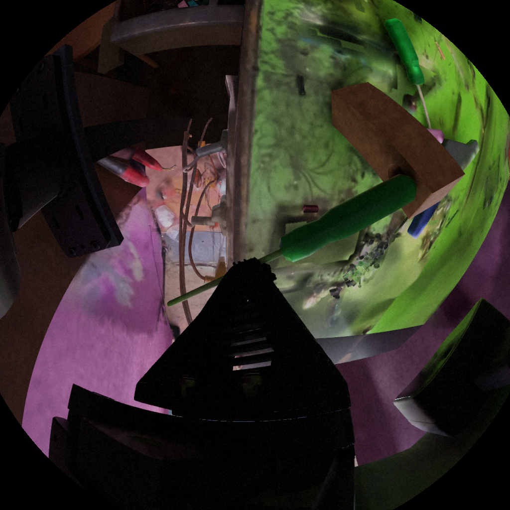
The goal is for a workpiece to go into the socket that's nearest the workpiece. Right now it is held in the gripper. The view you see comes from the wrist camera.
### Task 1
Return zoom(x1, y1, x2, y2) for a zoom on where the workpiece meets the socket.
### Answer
zoom(300, 110, 450, 260)
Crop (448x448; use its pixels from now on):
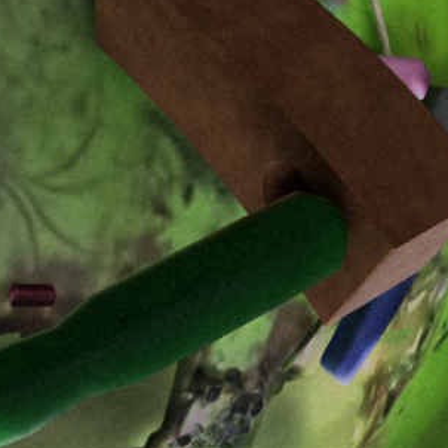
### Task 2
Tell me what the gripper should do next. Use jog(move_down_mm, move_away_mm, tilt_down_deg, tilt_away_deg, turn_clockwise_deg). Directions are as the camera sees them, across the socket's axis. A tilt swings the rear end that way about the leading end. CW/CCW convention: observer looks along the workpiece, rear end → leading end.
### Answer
jog(-7.1, 10.8, -1, -1, 0)
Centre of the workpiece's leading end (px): (331, 223)
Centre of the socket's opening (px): (290, 203)
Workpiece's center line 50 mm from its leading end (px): (122, 333)
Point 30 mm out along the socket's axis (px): (179, 255)
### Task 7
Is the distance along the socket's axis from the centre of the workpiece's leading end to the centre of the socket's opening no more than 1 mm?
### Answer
Yes
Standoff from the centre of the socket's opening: 0.0005 m
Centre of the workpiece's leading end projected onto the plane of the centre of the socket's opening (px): (333, 223)
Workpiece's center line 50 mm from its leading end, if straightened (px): (121, 329)
